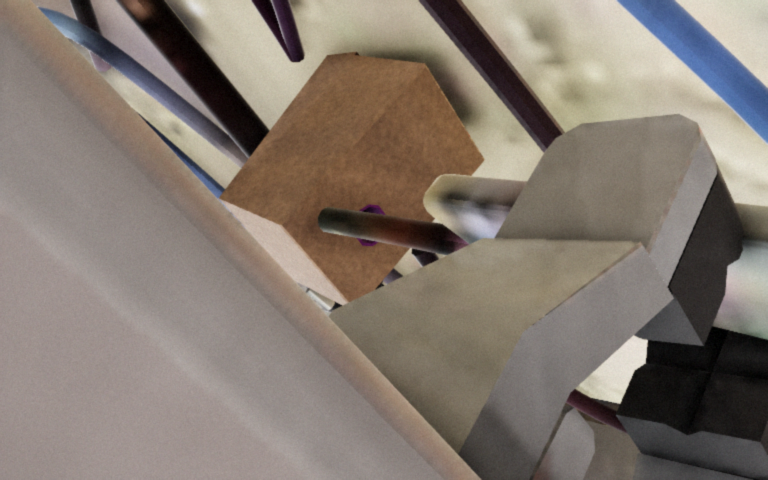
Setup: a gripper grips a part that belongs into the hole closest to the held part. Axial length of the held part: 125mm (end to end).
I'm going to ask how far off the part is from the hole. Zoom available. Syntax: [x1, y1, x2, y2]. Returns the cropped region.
[200, 90, 420, 310]
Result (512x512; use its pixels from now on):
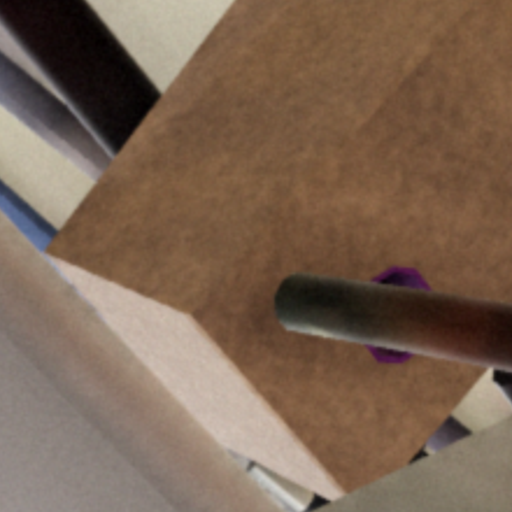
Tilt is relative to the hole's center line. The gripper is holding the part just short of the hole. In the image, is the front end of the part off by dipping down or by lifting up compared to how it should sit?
down
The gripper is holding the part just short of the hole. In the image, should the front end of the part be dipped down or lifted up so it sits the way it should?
up
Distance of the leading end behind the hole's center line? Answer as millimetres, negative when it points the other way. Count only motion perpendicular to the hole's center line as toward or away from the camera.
-13
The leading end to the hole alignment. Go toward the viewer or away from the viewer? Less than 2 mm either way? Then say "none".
Away
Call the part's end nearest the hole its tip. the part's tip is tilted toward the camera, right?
no
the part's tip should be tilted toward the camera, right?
yes
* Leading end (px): (297, 301)
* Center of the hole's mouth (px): (397, 315)
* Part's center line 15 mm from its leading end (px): (401, 321)
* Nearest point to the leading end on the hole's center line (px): (419, 323)
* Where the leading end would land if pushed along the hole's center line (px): (276, 292)
